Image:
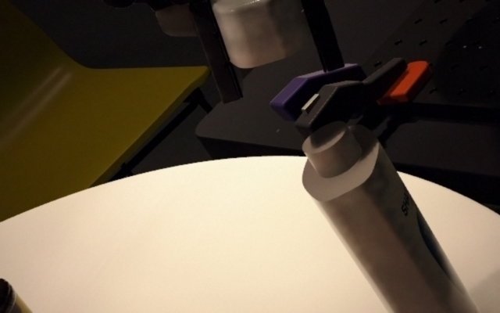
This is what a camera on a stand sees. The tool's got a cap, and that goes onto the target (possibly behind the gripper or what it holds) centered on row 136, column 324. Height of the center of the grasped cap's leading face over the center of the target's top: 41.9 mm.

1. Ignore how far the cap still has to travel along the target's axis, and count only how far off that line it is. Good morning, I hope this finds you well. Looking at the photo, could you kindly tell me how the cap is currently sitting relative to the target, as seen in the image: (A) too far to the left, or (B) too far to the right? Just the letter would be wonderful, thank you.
B
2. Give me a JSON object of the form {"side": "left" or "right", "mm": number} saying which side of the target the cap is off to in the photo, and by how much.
{"side": "right", "mm": 2.3}
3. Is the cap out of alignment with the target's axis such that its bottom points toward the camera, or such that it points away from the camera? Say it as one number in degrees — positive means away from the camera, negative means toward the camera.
-1
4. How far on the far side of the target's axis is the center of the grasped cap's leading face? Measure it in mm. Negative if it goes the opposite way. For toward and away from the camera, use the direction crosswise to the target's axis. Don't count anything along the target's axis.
+0.2
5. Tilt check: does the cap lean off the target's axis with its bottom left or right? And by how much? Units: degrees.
Left, 14°
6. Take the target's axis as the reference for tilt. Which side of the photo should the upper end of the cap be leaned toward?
The left.
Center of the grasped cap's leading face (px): (269, 39)
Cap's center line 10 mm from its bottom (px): (260, 13)
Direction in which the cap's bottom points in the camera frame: [0.31, 0.86, 0.40]
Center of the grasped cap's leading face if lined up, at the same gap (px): (263, 43)
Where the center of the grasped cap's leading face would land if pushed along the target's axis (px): (329, 133)
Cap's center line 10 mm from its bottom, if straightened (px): (254, 16)
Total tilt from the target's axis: 14°
